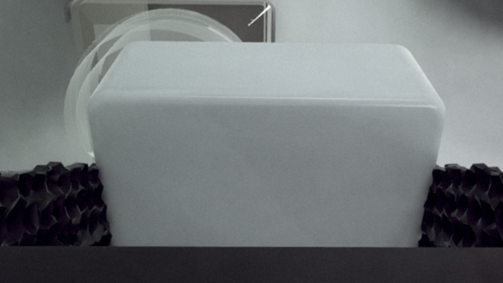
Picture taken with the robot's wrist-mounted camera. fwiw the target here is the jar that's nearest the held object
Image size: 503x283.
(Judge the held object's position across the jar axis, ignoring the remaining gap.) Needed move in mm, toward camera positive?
-5.6 mm
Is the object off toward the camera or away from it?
toward
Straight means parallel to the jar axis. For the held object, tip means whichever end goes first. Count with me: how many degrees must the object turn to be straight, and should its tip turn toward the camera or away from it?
4 degrees, away from the camera.
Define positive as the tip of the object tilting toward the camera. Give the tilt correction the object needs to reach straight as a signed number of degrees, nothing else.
-4
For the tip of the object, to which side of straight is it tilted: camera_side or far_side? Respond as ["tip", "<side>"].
["tip", "camera_side"]
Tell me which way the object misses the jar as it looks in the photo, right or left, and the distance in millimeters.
Right, 25.9 millimeters
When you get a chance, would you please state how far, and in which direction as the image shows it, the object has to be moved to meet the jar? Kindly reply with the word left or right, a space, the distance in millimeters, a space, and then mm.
left 25.9 mm
